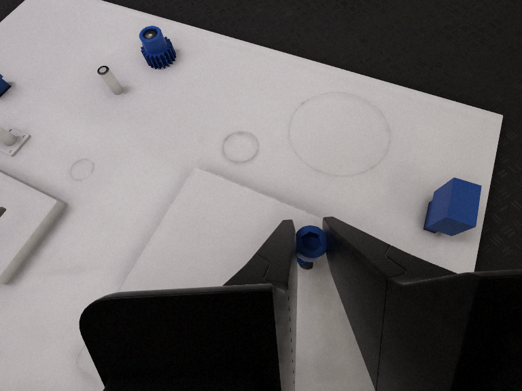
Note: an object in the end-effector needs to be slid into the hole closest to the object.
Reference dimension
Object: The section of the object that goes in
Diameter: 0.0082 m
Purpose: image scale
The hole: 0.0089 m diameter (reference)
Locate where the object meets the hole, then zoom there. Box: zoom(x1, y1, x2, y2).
zoom(260, 210, 360, 310)
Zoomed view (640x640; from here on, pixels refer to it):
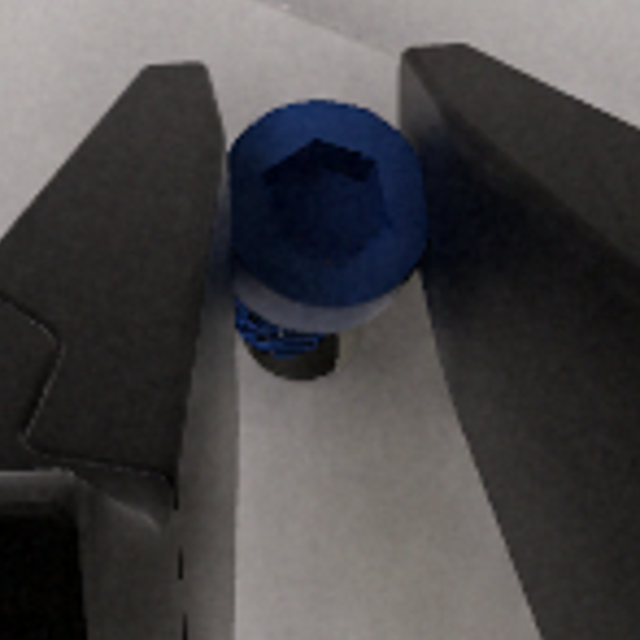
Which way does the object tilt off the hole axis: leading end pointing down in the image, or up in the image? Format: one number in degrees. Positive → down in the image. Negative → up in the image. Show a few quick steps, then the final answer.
Leading end at (280, 301)
20 mm back along its center line: (311, 232)
If it were straight, that would be at (308, 250)
The difference has a component of 17.5 px up in the image
At about 15.82 px/mm, that's 17.5 / 15.82 = 1.1 mm
Its back end leans asin(1.1 / 20) = 3° that way, so its leading end points down in the image
Answer: 3
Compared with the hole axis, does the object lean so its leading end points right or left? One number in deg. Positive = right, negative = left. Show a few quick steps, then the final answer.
Leading end at (280, 301)
20 mm back along its center line: (311, 232)
If it were straight, that would be at (308, 250)
The difference has a component of 3.7 px right
At about 16.02 px/mm, that's 3.7 / 16.02 = 0.2 mm
Its back end leans asin(0.2 / 20) = 1° that way, so its leading end points left
Answer: -1
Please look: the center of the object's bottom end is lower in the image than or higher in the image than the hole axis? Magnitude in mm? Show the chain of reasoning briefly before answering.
Leading end at (280, 301), hole at (300, 318)
Gap along the axis ≈ 1.5 mm
Pushed straight in, it lands at (278, 304)
Its miss has a component of 13.8 px up in the image
Scale that way ≈ 13.62 px/mm
Offset = 13.8 / 13.62 = 1.0 mm
Answer: Higher, 1.0 mm
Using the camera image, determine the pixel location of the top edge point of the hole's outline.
(296, 257)
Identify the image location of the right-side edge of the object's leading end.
(337, 300)
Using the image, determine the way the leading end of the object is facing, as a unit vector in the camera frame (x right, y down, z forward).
[0.05, 0.42, 0.91]
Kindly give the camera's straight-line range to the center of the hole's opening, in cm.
13.4 cm
